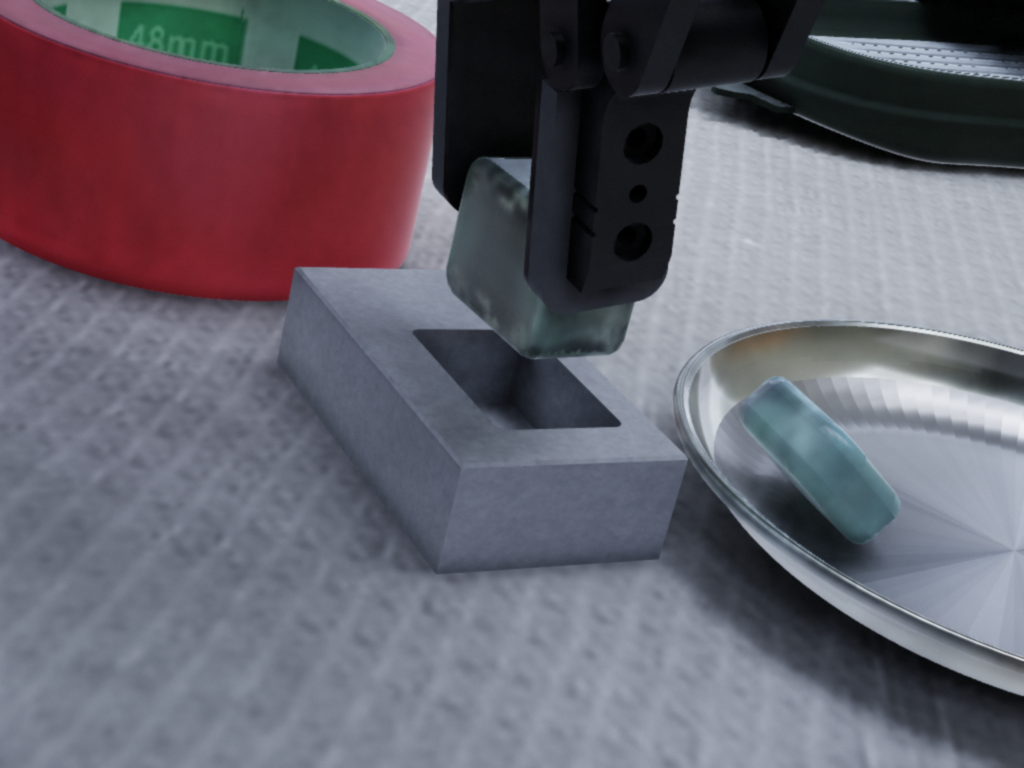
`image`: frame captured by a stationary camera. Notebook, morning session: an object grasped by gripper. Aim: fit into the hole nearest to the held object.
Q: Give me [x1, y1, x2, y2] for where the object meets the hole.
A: [300, 220, 680, 600]
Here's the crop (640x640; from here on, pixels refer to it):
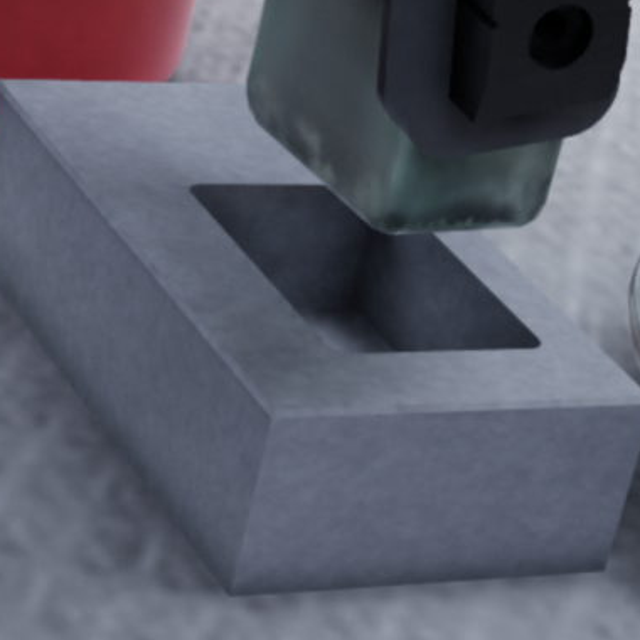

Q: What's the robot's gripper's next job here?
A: Roll the object 5° clockwise, as seen from its rear end. Then guide it straight in.

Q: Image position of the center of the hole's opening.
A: (360, 264)

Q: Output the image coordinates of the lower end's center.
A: (384, 174)

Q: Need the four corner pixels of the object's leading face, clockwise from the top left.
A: (237, 114), (386, 110), (536, 236), (382, 245)

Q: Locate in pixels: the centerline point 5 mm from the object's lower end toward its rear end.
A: (395, 129)

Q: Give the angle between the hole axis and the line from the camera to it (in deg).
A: 66°

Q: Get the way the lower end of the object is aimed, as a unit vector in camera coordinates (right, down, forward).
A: [-0.22, 0.88, 0.42]

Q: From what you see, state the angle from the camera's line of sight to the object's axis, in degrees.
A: 67°

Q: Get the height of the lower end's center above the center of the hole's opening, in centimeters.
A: 1.03 cm

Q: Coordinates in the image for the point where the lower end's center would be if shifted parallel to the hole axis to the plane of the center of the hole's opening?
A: (361, 265)

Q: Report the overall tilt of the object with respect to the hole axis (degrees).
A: 1°
